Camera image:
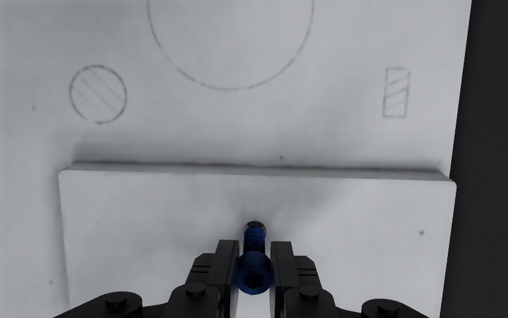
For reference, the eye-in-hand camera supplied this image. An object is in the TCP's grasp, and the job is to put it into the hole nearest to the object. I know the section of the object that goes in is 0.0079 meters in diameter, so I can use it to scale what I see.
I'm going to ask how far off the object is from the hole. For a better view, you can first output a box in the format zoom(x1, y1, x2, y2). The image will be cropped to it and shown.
zoom(200, 200, 300, 300)
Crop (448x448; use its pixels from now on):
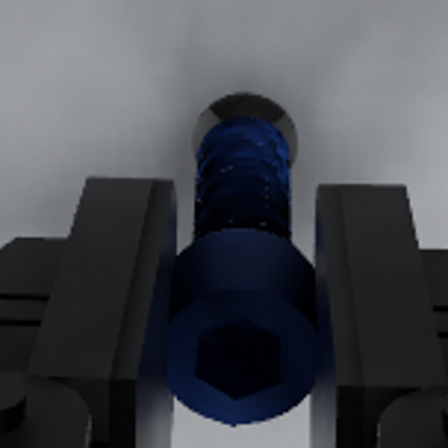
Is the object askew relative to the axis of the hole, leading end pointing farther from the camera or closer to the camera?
Closer
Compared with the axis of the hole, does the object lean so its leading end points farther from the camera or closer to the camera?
Closer
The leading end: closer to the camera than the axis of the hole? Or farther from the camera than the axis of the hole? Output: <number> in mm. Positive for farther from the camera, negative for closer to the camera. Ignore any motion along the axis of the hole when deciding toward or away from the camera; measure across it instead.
0.1
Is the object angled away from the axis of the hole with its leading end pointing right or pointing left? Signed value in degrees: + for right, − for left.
-2
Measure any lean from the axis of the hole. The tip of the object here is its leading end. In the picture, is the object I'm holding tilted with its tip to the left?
Yes
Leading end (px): (243, 152)
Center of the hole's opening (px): (244, 143)
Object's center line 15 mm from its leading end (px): (241, 255)
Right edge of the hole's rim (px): (296, 147)
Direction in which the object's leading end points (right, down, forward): [0.01, -0.39, 0.92]
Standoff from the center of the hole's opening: 1.9 mm
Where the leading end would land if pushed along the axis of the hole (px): (244, 144)
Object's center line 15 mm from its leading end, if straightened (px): (237, 228)
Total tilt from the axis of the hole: 9 degrees
